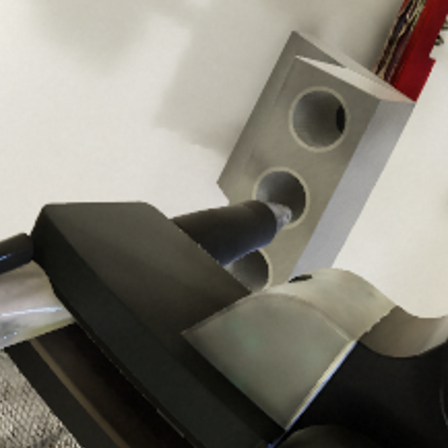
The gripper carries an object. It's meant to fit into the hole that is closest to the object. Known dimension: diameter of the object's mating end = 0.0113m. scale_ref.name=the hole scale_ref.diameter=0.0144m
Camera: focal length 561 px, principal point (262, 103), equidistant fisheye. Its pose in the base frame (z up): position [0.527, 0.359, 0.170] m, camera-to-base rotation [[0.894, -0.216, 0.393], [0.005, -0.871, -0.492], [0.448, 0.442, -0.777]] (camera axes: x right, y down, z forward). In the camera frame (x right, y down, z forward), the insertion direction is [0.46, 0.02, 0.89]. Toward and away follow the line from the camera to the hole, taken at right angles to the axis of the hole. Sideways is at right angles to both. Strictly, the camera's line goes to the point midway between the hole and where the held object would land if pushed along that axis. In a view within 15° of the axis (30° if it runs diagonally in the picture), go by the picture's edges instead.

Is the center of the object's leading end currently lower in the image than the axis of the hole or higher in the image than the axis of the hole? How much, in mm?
4.1 mm lower
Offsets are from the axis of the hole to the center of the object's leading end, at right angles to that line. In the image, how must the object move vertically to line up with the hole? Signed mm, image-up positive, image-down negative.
+4.1 mm
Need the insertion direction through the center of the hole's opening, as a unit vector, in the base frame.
[0.75, -0.45, -0.48]
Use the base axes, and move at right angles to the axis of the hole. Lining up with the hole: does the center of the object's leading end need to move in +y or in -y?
+y
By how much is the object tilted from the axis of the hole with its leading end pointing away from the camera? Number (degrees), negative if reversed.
5
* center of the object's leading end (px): (284, 213)
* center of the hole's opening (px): (280, 198)
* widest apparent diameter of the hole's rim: 55 px
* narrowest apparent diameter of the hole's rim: 49 px
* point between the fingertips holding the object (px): (67, 262)
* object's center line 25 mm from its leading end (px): (244, 227)
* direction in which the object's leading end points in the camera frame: [0.38, 0.06, 0.92]
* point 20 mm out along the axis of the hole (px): (242, 209)
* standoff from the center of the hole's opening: 0.6 mm
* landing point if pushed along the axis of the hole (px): (285, 213)
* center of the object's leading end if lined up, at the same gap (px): (279, 198)
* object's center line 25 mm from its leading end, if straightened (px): (235, 230)
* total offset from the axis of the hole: 4.1 mm
